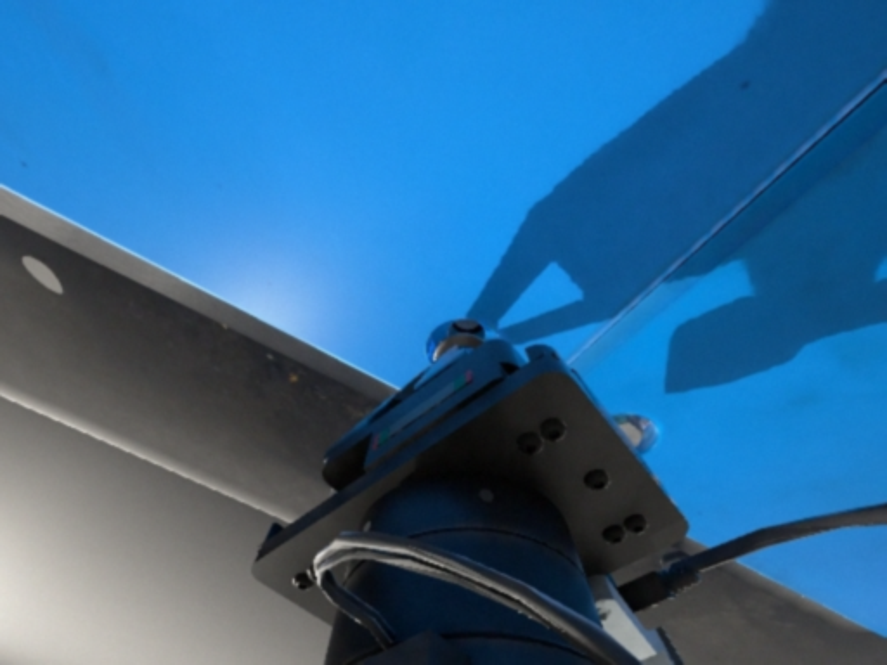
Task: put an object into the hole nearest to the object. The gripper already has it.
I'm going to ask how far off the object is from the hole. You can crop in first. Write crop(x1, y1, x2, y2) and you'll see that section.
crop(380, 250, 560, 430)
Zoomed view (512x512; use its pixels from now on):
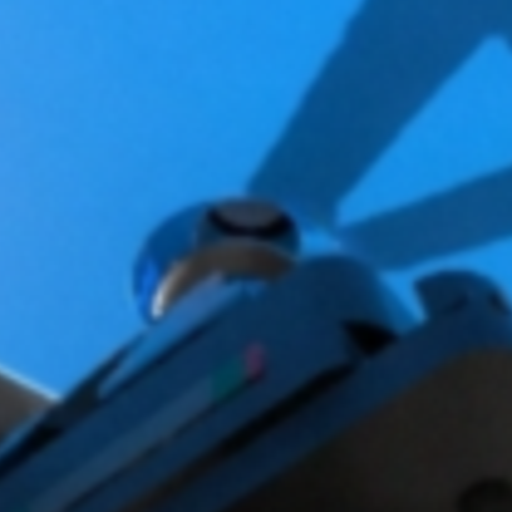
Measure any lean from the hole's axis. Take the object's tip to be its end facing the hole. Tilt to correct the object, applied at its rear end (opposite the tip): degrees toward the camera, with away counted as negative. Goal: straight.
-5°
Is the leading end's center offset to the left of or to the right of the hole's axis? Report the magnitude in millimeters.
0 mm
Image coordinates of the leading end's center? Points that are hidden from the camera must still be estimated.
(239, 309)
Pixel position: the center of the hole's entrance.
(241, 290)
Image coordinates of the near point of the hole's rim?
(252, 199)
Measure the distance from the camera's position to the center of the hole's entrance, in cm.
19.4 cm
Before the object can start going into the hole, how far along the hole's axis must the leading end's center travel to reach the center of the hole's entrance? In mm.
6 mm
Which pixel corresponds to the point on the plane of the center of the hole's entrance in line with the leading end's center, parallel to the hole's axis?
(241, 288)
